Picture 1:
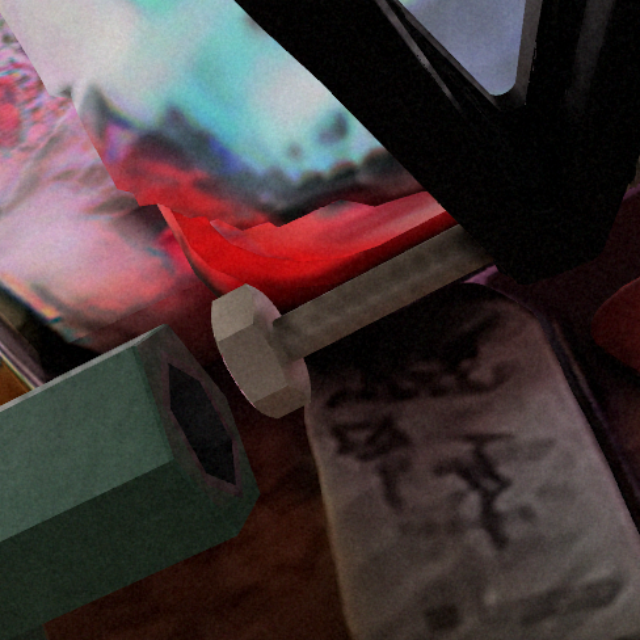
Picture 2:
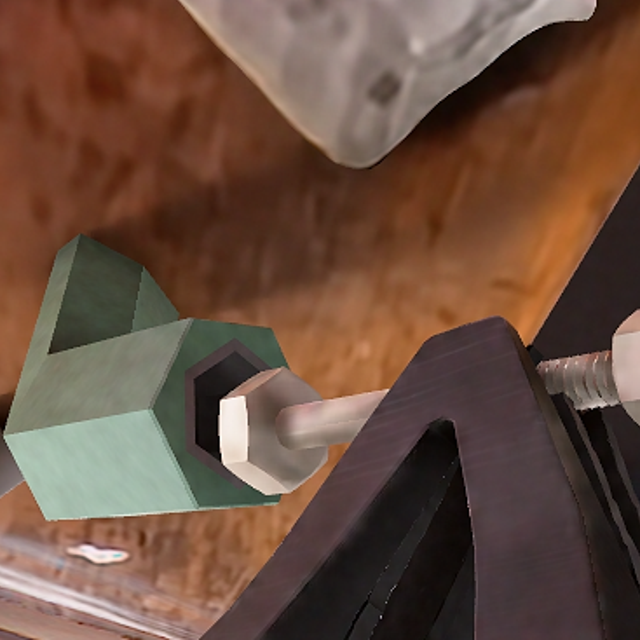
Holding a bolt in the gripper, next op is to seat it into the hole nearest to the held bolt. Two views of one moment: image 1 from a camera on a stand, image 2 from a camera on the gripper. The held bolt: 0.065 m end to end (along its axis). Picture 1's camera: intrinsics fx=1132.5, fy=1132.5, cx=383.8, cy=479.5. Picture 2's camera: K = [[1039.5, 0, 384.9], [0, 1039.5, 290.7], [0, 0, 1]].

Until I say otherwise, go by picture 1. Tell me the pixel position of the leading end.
(240, 363)

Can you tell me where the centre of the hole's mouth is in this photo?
(202, 425)

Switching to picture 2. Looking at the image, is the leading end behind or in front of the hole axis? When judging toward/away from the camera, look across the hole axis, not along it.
In front

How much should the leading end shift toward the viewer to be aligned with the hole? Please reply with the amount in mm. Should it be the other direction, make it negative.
-4

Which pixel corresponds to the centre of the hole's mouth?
(237, 412)

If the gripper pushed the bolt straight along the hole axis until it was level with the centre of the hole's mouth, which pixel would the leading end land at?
(218, 439)

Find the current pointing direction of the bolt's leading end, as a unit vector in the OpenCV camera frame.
[-0.74, 0.19, 0.65]

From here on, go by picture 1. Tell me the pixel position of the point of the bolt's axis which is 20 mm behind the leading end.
(379, 292)

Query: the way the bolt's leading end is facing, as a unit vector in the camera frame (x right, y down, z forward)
[-0.89, 0.43, 0.18]

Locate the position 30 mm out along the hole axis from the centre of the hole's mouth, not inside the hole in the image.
(407, 327)

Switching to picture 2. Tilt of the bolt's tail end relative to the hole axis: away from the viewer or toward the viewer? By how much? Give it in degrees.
1 deg toward

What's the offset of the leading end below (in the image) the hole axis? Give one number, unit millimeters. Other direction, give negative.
3

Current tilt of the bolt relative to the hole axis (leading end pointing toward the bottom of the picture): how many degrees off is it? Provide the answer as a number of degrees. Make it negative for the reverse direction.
1

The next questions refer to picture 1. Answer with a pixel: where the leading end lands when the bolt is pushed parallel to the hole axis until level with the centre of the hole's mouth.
(180, 392)

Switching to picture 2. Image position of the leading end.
(260, 433)

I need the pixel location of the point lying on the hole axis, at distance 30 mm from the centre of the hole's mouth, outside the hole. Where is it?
(390, 387)
